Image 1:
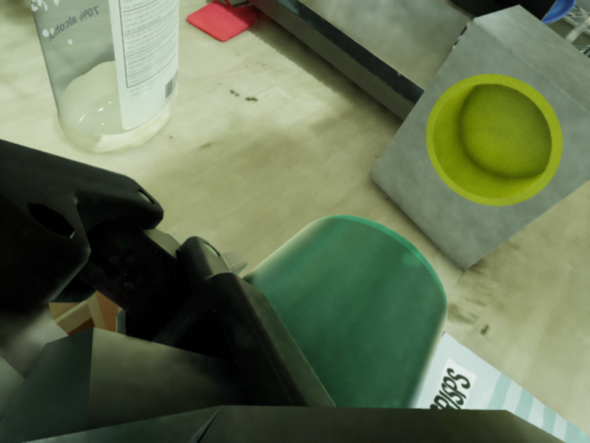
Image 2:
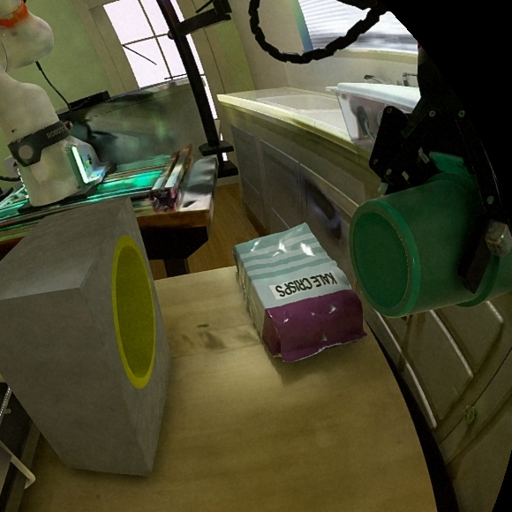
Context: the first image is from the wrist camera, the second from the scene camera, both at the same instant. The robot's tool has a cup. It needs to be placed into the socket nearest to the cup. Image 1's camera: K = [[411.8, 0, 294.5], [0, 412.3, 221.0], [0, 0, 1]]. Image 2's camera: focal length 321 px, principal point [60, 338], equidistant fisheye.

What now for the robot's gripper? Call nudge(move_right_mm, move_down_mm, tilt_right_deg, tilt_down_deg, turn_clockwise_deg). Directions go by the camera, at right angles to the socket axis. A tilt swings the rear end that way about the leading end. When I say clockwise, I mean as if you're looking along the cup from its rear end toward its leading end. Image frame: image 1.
nudge(-21.5, -2.4, -12, -3, 0)
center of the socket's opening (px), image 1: [486, 143]
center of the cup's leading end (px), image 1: [366, 281]
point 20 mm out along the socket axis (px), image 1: [469, 154]
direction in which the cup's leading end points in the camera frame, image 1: [0.56, -0.54, 0.63]
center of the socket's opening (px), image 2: [138, 311]
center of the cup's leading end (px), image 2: [377, 260]
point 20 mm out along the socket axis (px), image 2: [175, 308]
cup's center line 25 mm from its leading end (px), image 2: [405, 253]
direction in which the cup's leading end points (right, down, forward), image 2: [-0.90, 0.23, 0.36]
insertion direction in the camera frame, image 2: [-0.87, 0.06, 0.49]
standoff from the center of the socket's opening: 142 mm
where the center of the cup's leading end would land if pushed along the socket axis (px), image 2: [140, 280]
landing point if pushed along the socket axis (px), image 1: [520, 159]
